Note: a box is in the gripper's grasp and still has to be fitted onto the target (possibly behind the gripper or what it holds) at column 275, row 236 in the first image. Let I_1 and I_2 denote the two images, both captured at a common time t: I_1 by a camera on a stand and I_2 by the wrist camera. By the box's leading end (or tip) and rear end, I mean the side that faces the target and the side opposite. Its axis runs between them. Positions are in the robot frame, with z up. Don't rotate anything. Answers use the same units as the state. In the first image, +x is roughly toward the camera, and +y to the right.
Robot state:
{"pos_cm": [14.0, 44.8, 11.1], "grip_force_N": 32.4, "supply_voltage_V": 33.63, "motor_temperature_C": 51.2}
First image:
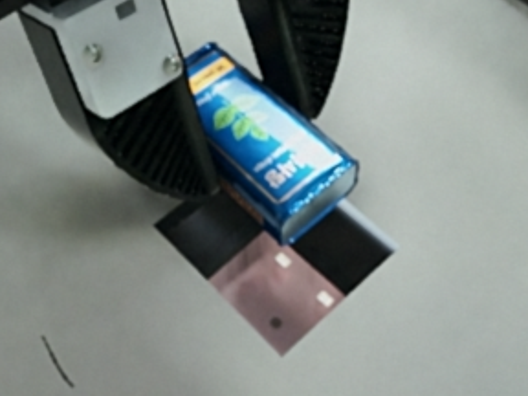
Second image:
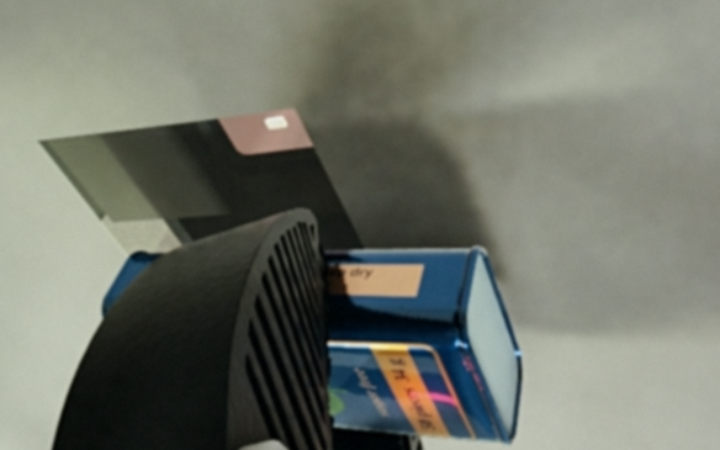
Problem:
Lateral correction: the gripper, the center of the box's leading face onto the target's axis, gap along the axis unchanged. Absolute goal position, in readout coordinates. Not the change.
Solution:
[16.9, 45.6, 11.1]
